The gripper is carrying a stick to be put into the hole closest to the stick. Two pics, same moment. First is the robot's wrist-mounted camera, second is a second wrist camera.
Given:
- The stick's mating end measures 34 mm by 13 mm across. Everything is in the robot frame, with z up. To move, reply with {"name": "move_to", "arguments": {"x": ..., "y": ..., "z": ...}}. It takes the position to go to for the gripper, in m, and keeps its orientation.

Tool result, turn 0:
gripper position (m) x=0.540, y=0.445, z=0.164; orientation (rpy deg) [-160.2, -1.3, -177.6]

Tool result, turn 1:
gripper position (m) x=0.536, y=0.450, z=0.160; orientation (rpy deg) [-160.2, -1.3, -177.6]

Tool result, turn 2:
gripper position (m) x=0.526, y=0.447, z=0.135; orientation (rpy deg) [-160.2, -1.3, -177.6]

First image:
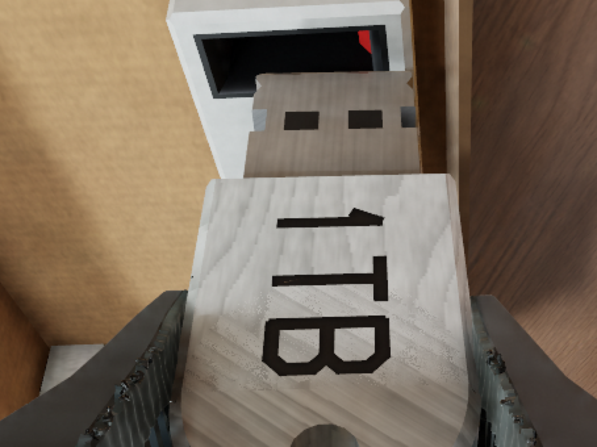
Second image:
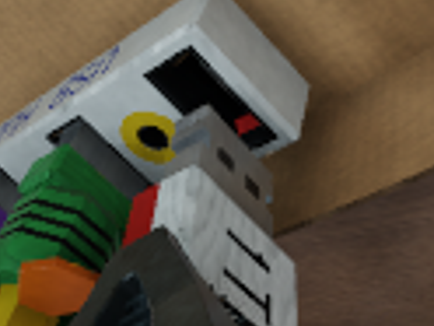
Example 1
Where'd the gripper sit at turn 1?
x=0.536, y=0.450, z=0.160

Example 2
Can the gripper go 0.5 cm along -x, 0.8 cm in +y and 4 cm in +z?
{"name": "move_to", "arguments": {"x": 0.521, "y": 0.455, "z": 0.175}}
